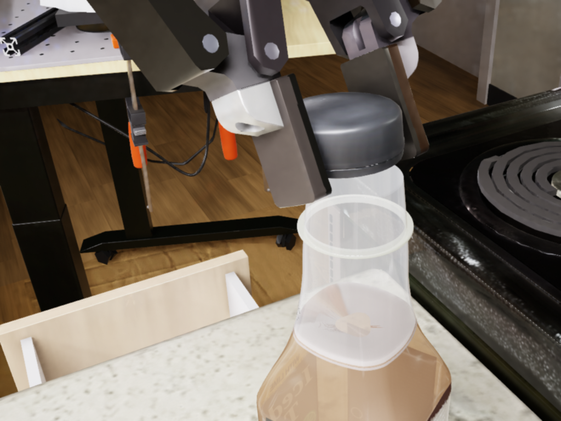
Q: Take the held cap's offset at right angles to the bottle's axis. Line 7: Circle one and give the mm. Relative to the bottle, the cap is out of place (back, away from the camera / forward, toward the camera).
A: Back, away from the camera, 7 mm
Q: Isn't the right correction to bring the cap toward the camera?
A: Yes
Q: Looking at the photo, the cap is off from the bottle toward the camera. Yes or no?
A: No
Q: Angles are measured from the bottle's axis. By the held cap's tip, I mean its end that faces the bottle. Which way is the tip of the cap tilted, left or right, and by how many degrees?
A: Right, 2 degrees
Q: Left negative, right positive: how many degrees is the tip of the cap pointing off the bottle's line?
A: 2°
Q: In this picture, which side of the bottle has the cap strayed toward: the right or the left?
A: It has strayed toward the left.
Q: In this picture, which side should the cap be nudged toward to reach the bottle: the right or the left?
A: It should be nudged toward the right.
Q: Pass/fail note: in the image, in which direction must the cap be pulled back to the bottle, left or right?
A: Right
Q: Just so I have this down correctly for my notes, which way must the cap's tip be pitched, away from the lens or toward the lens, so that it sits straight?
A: Away
